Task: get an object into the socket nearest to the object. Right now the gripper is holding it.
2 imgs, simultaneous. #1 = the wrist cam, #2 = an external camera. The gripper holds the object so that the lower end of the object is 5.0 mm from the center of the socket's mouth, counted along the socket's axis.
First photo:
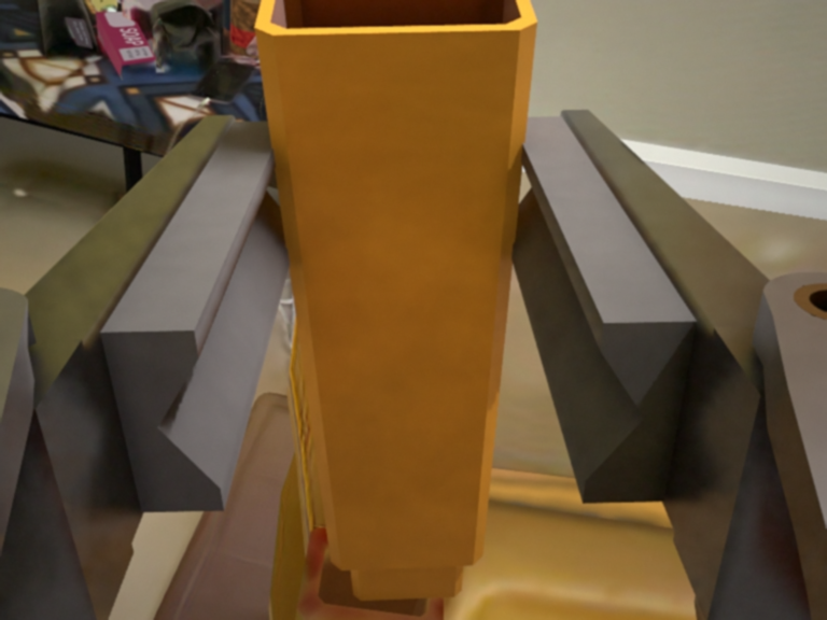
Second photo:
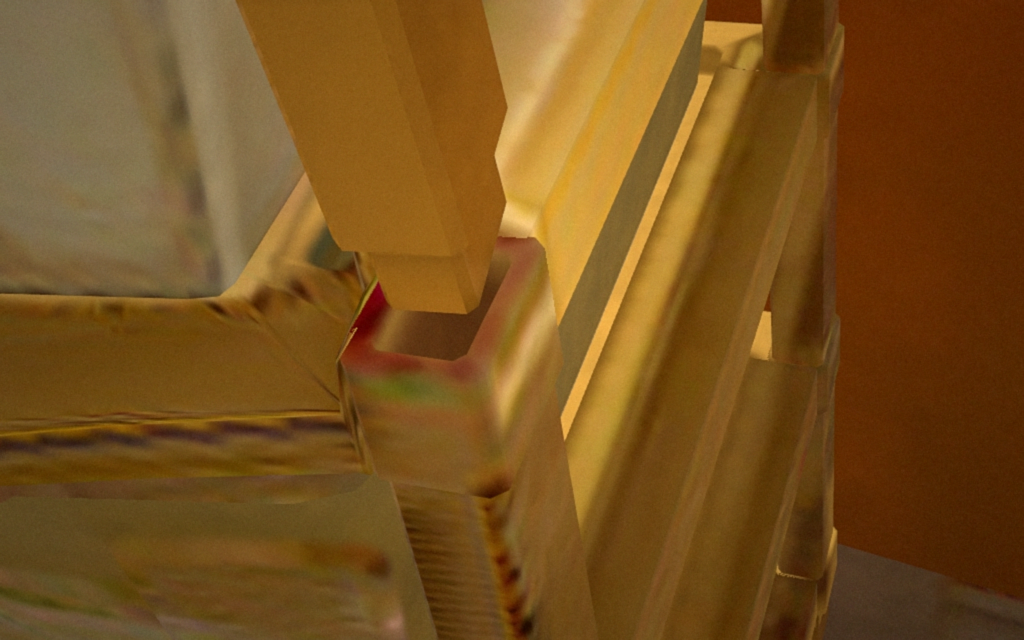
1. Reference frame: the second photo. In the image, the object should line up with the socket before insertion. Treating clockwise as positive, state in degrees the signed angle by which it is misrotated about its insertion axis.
-6°
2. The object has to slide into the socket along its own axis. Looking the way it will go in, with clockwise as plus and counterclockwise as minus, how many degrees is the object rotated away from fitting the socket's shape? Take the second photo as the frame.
-6°
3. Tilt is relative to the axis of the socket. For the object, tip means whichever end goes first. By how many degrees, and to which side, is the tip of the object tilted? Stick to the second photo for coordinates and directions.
4° to the right
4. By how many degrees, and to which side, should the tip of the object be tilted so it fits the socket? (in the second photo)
4° to the left
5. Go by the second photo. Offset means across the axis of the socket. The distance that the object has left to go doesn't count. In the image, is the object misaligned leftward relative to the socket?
No
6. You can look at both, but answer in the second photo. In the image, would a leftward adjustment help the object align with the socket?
Yes
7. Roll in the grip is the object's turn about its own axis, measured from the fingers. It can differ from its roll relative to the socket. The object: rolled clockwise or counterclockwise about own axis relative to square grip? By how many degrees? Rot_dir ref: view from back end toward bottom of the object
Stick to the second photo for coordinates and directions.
Counterclockwise, 1°
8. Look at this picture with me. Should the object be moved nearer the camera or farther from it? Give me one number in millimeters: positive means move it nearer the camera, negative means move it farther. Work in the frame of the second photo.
+6.5 mm
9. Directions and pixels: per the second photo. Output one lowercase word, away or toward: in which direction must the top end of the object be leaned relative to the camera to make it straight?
away
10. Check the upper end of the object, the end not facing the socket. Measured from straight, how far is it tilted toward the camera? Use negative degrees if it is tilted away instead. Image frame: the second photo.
9°
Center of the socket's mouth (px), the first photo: x=375, y=578
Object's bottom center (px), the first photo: x=406, y=568
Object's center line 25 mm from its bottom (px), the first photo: x=405, y=510
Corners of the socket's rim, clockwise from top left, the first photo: x=326, y=540, x=431, y=555, x=428, y=618, x=316, y=603
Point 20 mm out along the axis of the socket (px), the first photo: x=387, y=534
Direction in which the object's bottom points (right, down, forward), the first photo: [0.00, 0.73, 0.68]
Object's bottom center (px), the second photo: x=447, y=250
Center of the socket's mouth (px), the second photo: x=443, y=300
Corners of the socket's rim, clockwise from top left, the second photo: x=425, y=242, x=517, y=253, x=463, y=363, x=365, y=349
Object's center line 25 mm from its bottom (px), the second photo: x=414, y=148
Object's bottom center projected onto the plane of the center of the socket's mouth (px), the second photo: x=452, y=272
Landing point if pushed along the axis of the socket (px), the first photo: x=403, y=578
